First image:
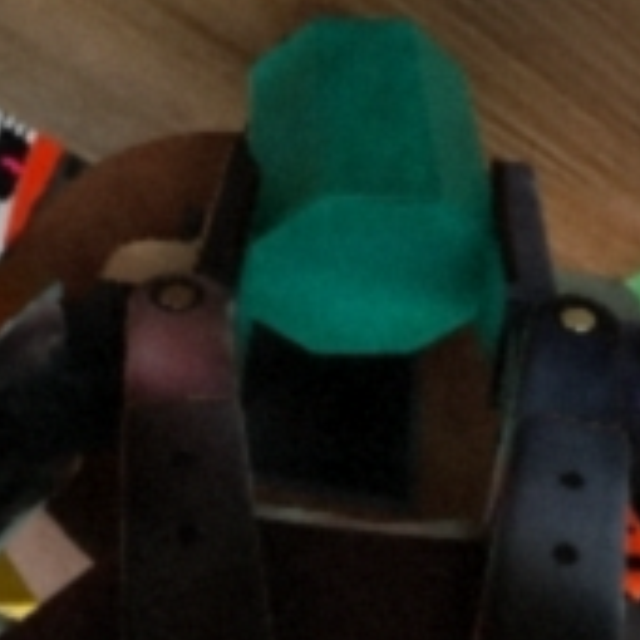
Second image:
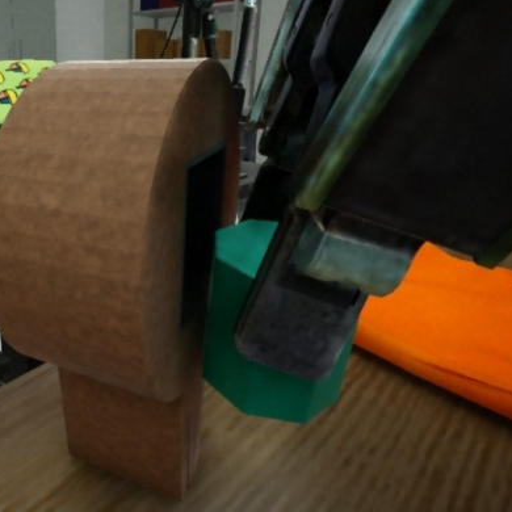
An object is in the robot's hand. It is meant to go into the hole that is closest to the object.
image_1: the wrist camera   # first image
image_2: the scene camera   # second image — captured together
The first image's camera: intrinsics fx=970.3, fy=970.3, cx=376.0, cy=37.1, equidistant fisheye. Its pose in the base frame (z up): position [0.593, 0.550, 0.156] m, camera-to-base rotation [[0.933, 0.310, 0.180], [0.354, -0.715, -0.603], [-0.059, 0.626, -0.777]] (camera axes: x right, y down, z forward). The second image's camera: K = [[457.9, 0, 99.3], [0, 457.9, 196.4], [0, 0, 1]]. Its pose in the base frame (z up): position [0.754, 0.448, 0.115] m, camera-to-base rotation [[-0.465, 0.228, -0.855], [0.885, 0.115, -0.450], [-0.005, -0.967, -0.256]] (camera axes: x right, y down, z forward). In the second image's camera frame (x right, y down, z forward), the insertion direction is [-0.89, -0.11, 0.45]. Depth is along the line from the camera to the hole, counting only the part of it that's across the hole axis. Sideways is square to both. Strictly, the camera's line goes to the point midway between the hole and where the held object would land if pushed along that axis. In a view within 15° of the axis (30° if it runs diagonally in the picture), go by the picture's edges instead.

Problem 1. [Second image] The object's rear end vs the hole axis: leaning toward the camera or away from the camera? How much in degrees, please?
Away, 15 deg
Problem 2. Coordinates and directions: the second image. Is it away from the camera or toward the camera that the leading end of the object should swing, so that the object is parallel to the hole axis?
Away
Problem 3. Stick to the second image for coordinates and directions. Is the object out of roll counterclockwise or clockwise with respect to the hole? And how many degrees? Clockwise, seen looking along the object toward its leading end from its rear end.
Counterclockwise, 7 deg
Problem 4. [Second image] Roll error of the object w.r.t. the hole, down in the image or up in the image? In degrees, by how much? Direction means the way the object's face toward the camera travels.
Down, 7 deg
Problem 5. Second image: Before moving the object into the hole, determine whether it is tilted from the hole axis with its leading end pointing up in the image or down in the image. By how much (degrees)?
Down, 4 deg
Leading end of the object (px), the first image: [354, 258]
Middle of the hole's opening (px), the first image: [294, 354]
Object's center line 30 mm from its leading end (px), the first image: [370, 134]
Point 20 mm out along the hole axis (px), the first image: [333, 290]
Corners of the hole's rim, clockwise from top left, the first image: [196, 217], [414, 279], [406, 502], [146, 442]
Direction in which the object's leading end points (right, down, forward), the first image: [-0.10, 0.79, 0.60]
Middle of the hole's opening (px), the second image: [205, 229]
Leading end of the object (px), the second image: [208, 304]
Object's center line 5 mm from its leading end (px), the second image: [226, 307]
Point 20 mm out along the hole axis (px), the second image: [276, 240]
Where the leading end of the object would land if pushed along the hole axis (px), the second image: [194, 301]
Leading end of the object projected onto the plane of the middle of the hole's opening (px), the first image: [347, 270]
